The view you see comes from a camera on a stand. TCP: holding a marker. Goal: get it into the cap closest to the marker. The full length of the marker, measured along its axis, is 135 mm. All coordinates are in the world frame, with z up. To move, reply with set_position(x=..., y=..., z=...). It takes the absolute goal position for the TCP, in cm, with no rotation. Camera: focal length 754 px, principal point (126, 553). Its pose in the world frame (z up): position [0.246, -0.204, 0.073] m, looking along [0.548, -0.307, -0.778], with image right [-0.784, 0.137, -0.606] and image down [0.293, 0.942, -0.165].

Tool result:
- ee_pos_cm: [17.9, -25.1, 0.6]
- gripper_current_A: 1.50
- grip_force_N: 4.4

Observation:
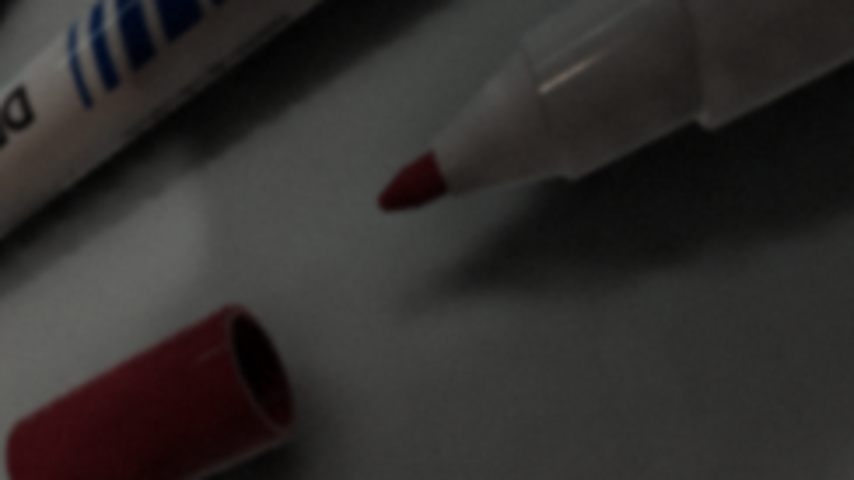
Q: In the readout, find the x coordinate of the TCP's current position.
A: 17.9 cm

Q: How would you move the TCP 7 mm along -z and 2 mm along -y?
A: set_position(x=17.9, y=-25.3, z=-0.1)

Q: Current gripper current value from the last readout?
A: 1.50 A
